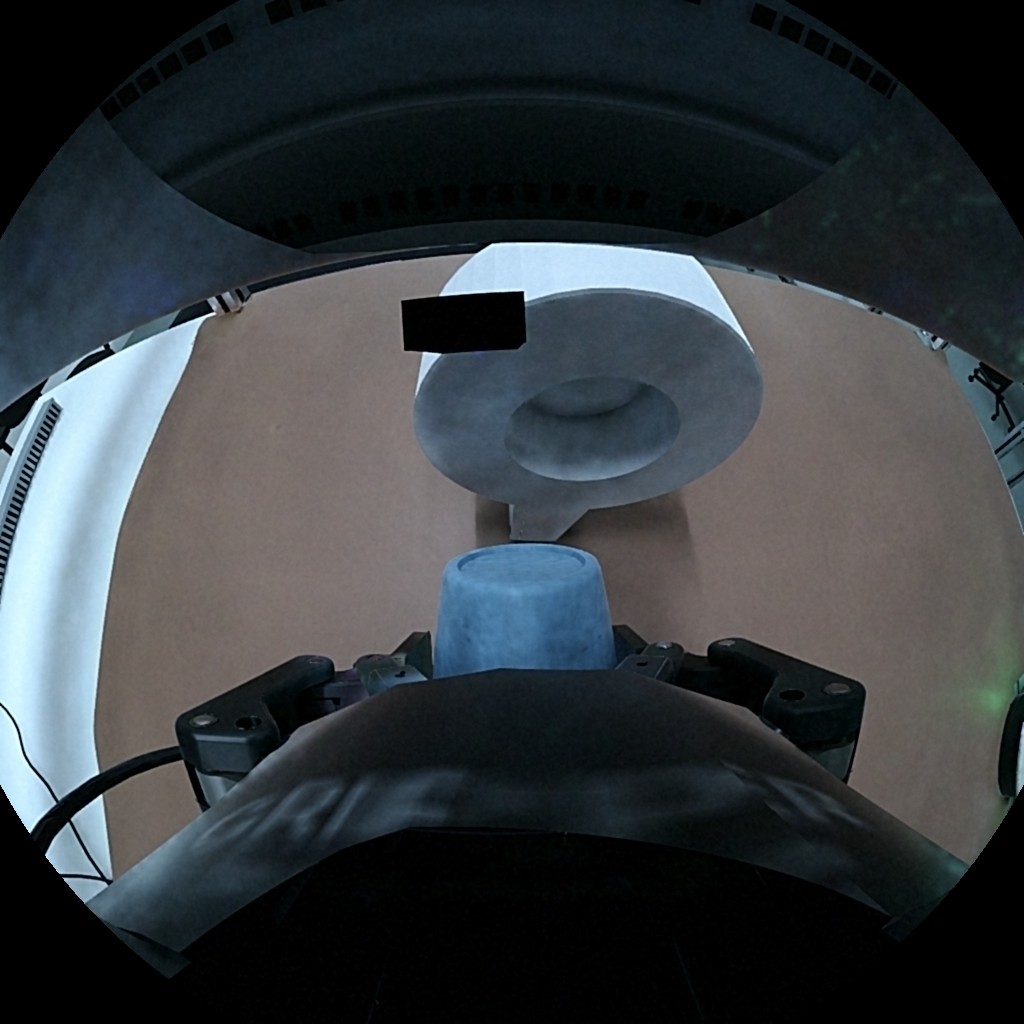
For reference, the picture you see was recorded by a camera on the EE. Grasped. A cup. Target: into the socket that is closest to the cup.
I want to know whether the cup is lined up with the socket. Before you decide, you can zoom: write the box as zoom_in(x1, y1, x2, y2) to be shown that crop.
zoom_in(290, 130, 900, 740)
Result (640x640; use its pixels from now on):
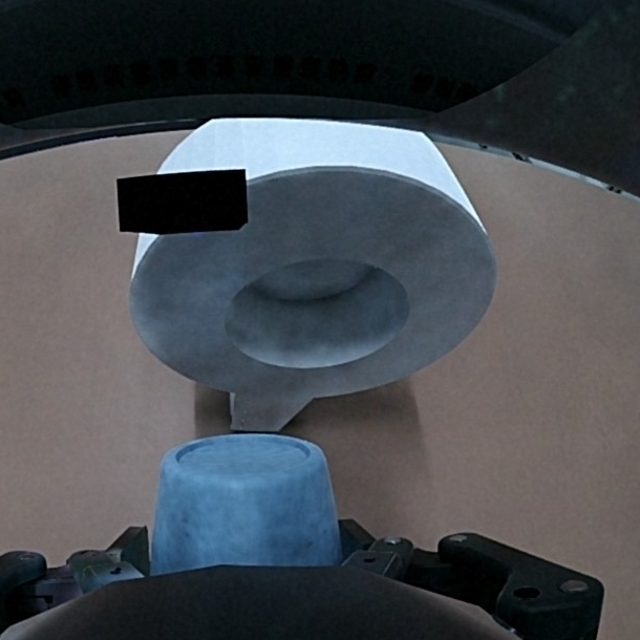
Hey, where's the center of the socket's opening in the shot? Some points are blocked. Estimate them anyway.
(318, 322)
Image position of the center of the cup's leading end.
(242, 452)
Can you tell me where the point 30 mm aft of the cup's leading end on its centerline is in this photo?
(245, 534)
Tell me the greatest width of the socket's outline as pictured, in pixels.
186 px
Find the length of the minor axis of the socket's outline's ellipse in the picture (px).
107 px
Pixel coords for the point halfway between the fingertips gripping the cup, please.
(244, 548)
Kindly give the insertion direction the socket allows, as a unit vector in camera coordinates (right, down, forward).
[-0.01, -0.91, 0.41]
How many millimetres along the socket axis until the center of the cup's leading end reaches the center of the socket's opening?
49.3 mm
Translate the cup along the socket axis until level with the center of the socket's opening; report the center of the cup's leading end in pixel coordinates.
(239, 325)
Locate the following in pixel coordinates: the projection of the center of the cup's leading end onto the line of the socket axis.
(333, 448)
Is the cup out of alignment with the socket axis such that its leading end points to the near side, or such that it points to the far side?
Near side
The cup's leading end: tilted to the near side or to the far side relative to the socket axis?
Near side
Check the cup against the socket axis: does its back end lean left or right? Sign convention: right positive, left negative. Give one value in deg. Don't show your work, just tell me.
-3
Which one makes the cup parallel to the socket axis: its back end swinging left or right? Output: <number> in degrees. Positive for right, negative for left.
3
